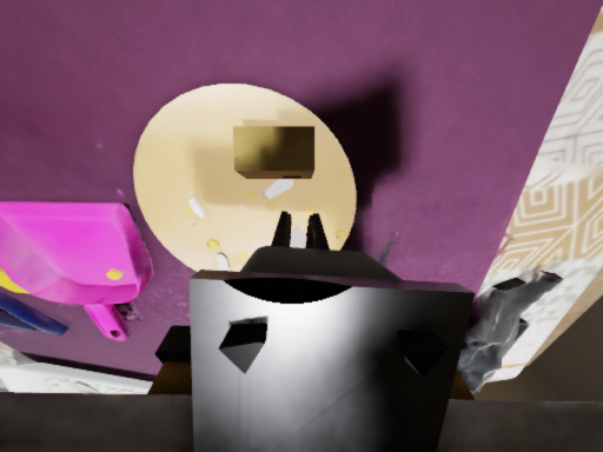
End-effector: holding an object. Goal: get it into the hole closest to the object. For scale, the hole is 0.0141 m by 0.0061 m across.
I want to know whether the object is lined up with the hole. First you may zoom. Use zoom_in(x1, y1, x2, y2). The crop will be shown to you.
zoom_in(230, 130, 350, 250)
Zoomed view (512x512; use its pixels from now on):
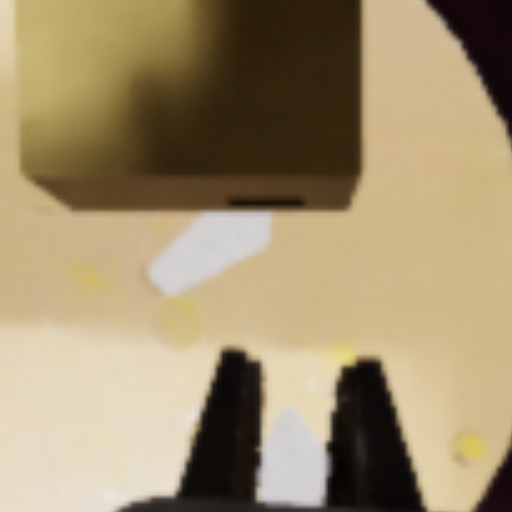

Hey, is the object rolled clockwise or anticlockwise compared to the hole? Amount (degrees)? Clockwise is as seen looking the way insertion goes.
Can't tell exactly from this view: probably between 19 deg clockwise and 13 deg anticlockwise. A closer look or another angle would help.

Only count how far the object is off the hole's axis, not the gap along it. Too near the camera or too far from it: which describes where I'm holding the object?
Too near the camera.

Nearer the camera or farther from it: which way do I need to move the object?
Farther from it.

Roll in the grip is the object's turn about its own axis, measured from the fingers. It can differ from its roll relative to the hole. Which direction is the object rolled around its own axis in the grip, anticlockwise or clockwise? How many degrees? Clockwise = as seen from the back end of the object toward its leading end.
Can't tell exactly from this view: probably between 1 deg clockwise and 32 deg anticlockwise. A closer look or another angle would help.

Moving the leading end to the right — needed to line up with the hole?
No

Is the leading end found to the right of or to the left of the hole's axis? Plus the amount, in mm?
Right, 3.3 mm

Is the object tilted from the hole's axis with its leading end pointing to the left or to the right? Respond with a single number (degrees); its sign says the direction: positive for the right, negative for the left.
-2
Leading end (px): [288, 407]
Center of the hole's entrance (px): [266, 202]
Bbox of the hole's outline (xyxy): [226, 198, 306, 206]
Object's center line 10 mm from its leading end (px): [291, 467]
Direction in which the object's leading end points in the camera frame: [-0.04, -1.00, -0.09]
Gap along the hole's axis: 36.4 mm
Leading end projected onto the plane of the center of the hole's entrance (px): [285, 184]
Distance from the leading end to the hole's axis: 13.9 mm
